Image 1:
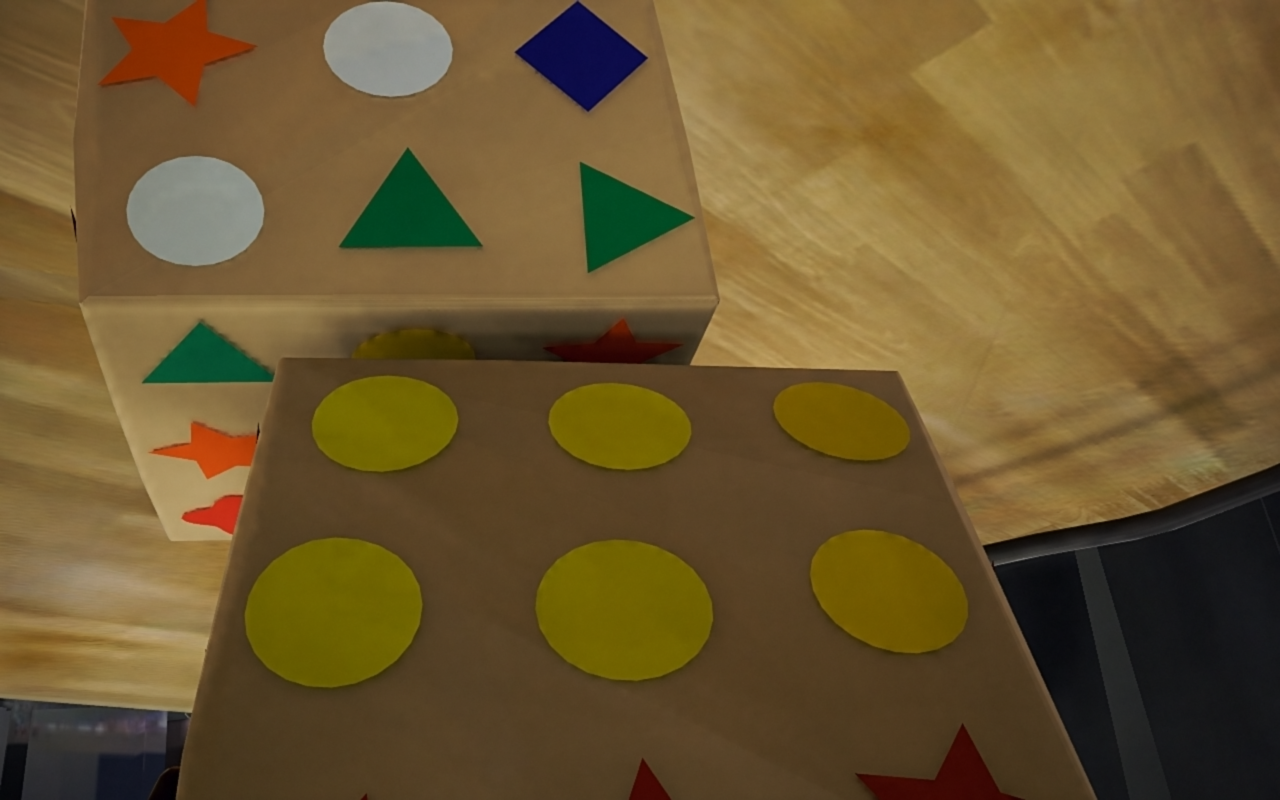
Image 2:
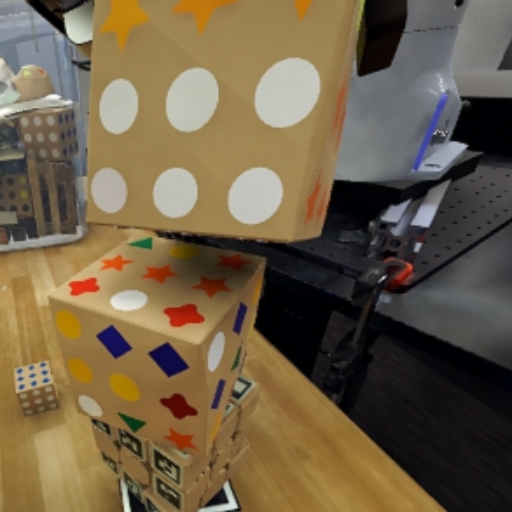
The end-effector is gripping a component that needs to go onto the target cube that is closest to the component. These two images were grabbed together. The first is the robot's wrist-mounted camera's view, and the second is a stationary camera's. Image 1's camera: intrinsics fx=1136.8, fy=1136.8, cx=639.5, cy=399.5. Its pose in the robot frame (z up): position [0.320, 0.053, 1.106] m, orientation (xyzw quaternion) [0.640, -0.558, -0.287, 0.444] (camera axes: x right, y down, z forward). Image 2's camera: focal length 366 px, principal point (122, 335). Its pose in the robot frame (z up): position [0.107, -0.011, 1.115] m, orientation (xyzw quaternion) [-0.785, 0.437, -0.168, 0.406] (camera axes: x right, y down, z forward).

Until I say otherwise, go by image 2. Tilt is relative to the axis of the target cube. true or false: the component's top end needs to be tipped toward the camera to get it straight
true
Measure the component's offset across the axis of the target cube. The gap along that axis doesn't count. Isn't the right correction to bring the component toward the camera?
No
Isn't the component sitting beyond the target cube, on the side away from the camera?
No
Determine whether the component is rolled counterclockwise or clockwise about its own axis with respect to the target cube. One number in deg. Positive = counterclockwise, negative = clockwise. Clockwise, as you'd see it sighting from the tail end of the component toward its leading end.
2
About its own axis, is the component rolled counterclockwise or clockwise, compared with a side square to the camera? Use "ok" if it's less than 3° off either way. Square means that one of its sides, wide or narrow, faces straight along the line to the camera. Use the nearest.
clockwise
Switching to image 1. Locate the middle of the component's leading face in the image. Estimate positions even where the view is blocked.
(575, 561)
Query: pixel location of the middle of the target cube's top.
(407, 447)
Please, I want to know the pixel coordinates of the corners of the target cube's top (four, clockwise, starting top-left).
(65, 310), (725, 312), (611, 529), (167, 550)
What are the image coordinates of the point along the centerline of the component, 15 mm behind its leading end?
(589, 684)
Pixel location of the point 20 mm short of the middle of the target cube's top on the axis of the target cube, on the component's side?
(414, 626)
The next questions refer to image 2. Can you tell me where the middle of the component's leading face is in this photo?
(211, 232)
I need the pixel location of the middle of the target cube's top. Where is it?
(159, 273)
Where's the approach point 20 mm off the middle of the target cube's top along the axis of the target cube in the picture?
(157, 216)
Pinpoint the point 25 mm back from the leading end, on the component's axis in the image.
(223, 142)
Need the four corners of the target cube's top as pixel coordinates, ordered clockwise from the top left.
(44, 293), (135, 230), (267, 254), (200, 343)
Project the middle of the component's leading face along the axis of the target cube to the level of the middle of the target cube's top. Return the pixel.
(208, 277)
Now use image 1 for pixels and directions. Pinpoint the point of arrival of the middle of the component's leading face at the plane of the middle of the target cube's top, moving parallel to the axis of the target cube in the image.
(560, 426)
